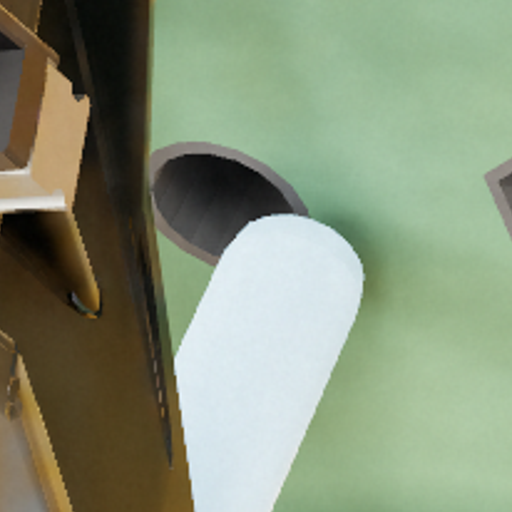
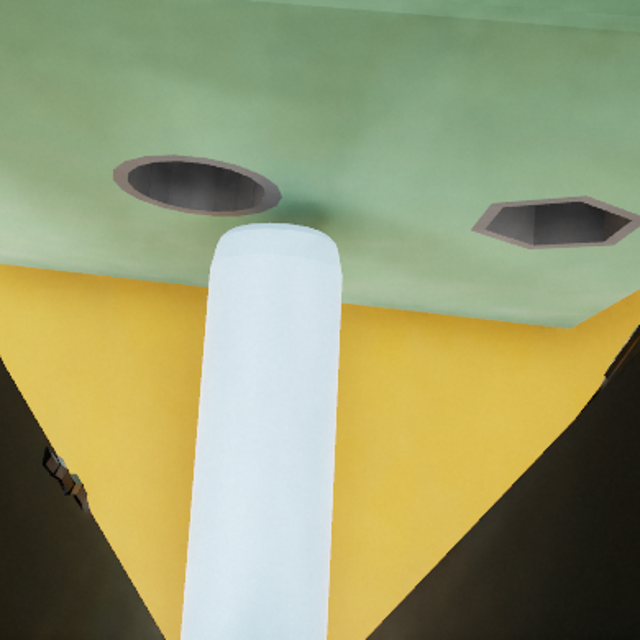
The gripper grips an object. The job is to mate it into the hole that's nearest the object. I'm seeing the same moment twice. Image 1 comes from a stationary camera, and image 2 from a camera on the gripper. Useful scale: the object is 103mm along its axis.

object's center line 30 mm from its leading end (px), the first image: [197, 491]
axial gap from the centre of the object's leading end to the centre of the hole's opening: 3.7 mm

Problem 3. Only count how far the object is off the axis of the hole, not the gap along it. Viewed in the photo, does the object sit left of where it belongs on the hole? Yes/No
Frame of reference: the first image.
No

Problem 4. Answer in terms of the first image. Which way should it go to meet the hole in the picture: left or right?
Left
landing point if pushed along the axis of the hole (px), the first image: [316, 228]
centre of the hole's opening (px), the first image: [224, 208]
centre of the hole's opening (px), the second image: [196, 188]
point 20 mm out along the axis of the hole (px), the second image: [169, 380]

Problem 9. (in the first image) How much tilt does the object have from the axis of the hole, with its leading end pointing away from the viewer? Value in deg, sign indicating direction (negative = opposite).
2

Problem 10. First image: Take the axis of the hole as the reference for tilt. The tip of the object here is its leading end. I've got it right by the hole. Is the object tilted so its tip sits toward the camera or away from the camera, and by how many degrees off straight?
Tip away from the camera, 2°
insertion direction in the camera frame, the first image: [0.35, -0.67, 0.65]
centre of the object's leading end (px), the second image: [277, 238]
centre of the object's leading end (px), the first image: [302, 255]
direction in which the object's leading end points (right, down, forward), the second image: [0.08, -0.97, 0.21]
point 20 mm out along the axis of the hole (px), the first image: [142, 360]
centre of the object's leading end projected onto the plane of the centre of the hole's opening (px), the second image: [281, 205]
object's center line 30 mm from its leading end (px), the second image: [259, 536]

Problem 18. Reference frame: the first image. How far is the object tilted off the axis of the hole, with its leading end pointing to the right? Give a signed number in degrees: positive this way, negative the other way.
-3

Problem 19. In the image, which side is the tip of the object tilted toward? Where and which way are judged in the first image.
Left

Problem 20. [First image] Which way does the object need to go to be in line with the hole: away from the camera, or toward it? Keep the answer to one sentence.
It needs to go away from the camera.

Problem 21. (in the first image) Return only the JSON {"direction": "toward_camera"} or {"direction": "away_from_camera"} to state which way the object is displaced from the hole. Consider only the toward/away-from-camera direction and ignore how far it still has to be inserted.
{"direction": "toward_camera"}
